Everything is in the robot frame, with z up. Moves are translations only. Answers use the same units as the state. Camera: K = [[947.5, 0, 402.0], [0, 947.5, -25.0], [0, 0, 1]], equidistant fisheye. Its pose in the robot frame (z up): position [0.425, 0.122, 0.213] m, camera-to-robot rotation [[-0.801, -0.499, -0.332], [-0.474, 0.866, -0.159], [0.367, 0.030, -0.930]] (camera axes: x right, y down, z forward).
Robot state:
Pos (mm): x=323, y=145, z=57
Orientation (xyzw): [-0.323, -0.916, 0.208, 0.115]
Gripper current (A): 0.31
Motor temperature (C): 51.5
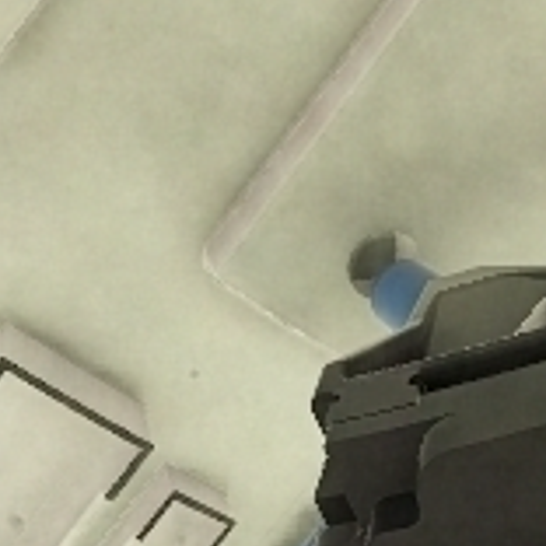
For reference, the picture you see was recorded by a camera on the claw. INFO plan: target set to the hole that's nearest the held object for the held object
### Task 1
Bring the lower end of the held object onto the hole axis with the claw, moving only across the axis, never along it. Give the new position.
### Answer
x=325, y=143, z=57
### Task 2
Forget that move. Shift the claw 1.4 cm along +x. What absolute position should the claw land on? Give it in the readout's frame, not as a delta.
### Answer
x=337, y=145, z=57
